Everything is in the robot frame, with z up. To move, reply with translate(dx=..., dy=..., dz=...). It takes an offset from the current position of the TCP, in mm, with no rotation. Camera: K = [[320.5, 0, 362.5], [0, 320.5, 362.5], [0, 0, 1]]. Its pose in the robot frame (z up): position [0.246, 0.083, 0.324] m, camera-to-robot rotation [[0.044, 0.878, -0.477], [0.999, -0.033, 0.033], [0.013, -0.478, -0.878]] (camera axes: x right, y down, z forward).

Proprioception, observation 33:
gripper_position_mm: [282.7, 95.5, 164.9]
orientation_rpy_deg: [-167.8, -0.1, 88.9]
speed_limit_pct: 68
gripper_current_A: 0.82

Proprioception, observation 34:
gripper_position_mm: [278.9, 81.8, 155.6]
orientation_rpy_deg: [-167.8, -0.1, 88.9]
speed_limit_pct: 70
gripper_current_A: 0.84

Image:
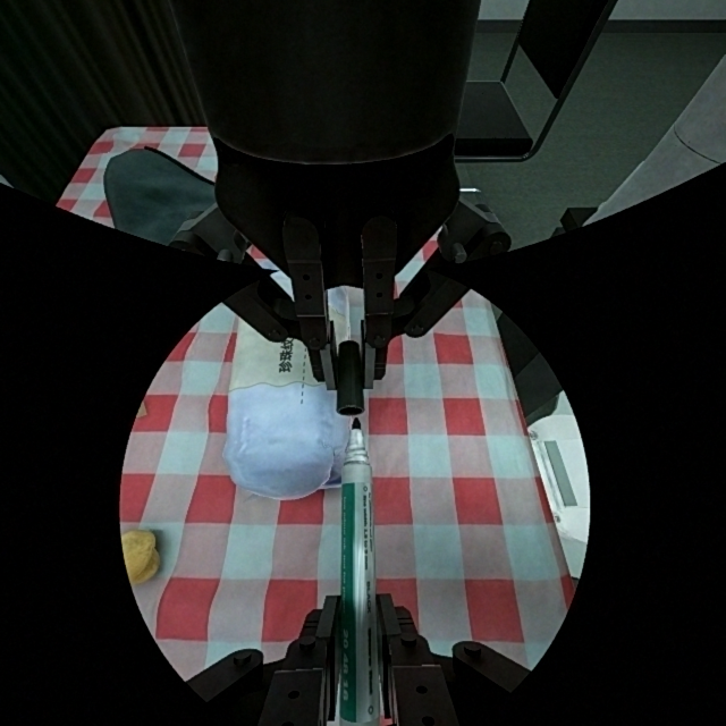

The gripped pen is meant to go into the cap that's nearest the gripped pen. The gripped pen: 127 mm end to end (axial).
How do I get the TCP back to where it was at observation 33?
translate(dx=3.8, dy=13.7, dz=9.3)
